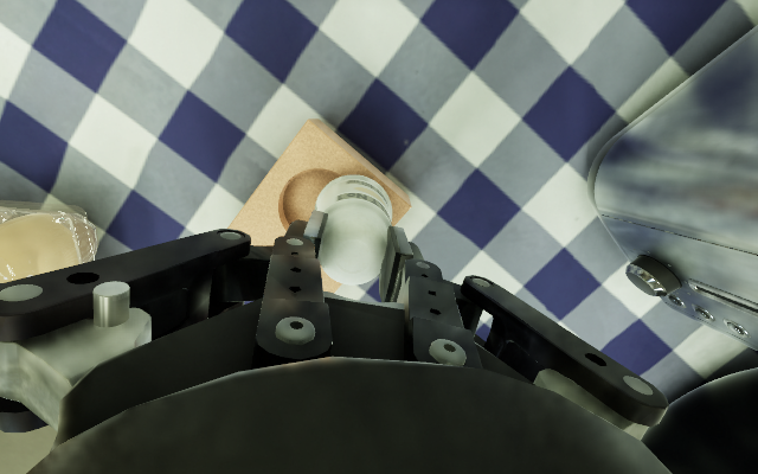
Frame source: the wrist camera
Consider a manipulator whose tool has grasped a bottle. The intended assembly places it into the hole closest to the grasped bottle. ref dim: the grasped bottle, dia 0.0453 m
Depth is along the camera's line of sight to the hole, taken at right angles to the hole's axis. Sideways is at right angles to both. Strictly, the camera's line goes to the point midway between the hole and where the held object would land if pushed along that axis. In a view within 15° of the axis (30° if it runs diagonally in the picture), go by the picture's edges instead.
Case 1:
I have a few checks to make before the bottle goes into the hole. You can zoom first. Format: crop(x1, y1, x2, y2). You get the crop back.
crop(240, 110, 480, 350)
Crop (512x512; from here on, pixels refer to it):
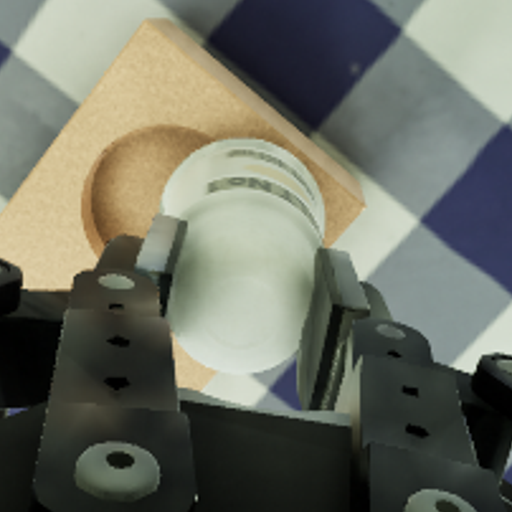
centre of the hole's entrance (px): [170, 214]
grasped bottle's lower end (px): [242, 219]
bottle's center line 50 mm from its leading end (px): [241, 277]
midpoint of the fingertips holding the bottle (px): [242, 275]
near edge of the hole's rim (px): [209, 135]
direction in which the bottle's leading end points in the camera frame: [-0.06, -0.31, 0.95]
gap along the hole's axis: 0.003 m
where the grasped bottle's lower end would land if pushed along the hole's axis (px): [243, 217]
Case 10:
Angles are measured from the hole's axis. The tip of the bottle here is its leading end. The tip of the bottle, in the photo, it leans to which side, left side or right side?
left
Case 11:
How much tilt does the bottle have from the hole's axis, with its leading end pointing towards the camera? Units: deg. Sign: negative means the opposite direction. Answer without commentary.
-2
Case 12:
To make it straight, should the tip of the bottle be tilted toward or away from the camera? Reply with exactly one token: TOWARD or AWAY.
TOWARD
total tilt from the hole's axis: 4°
